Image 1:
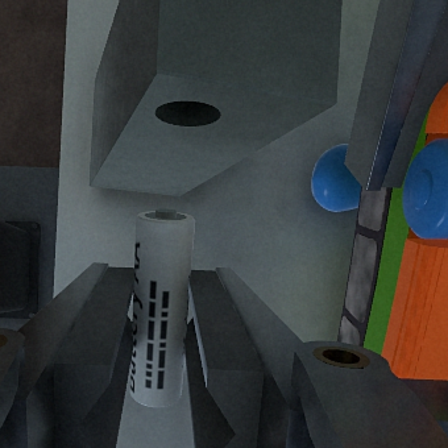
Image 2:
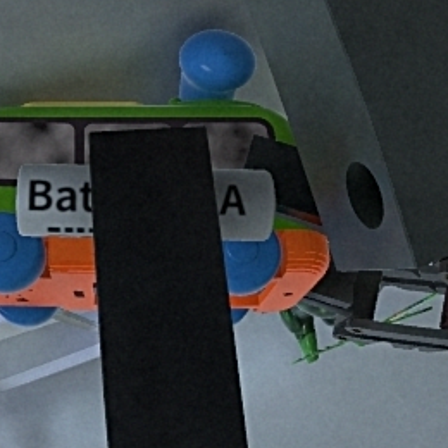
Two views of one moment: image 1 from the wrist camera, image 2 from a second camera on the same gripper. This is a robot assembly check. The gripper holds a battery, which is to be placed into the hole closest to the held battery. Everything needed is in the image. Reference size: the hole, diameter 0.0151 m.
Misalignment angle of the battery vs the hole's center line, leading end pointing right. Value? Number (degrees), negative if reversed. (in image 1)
1
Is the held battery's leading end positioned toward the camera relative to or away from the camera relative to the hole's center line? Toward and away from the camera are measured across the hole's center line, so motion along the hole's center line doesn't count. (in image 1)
Away
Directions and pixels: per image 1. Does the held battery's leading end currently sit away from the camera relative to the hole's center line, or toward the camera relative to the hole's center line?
Away
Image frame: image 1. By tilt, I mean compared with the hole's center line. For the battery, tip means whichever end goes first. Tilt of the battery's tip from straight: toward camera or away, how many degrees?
Toward, 20°
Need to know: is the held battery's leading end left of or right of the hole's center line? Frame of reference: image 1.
Left
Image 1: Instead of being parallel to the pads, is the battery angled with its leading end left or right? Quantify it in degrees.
1° right
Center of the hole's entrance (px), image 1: (187, 114)
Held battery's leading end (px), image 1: (166, 210)
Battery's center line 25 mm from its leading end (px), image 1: (160, 308)
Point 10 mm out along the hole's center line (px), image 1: (185, 158)
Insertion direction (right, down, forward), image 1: [0.05, -1.00, 0.00]
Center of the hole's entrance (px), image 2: (364, 195)
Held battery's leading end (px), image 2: (273, 205)
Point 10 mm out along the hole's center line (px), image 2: (324, 209)
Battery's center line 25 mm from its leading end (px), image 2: (148, 202)
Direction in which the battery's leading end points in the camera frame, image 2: [0.99, 0.02, 0.10]
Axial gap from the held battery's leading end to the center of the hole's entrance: 22 mm
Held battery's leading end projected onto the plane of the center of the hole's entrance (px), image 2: (364, 176)
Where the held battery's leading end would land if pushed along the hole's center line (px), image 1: (170, 118)
